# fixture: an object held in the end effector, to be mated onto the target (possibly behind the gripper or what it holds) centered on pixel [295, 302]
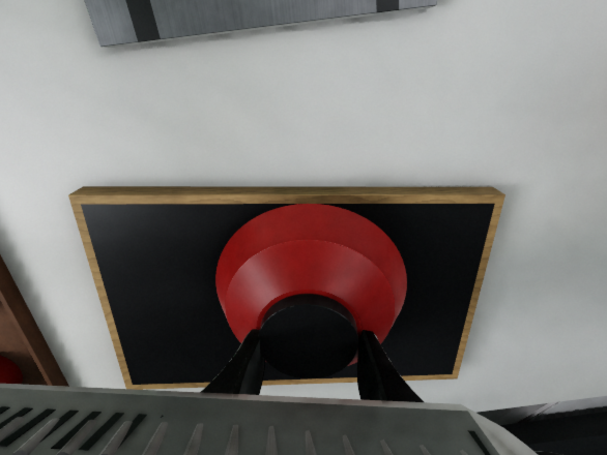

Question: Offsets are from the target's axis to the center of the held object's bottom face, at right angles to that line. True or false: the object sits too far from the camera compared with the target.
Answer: False
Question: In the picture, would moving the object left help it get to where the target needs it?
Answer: Yes
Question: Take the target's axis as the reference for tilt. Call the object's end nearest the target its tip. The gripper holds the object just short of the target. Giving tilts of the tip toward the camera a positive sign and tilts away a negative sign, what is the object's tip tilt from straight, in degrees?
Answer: +2°
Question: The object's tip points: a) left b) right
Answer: b
